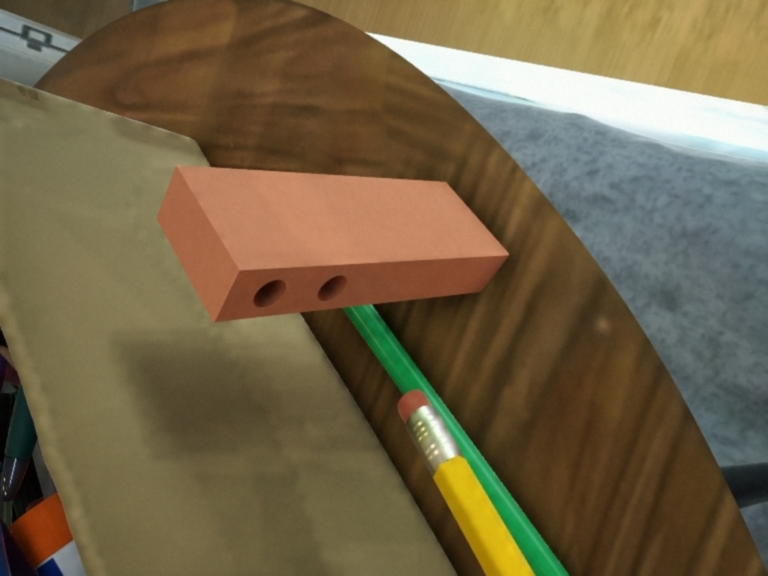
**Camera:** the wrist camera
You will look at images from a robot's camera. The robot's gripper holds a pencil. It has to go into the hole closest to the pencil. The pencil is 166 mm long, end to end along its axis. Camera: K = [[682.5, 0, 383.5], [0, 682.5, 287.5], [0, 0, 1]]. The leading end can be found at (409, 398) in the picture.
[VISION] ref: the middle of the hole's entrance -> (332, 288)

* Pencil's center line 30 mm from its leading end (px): (478, 519)
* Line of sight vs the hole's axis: 59 degrees
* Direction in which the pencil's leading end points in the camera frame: [-0.39, -0.61, 0.68]
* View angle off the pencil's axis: 56 degrees
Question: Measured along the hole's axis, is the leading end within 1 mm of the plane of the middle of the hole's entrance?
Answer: No
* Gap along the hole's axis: 32.9 mm
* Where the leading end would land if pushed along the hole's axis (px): (333, 287)
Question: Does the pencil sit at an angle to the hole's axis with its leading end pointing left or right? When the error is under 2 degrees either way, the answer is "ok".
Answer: Right
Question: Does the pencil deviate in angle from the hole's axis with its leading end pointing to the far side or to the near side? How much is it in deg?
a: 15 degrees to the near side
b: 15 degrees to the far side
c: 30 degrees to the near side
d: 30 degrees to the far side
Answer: b
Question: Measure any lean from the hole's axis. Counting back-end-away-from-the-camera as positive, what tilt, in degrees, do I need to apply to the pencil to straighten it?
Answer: 15 degrees
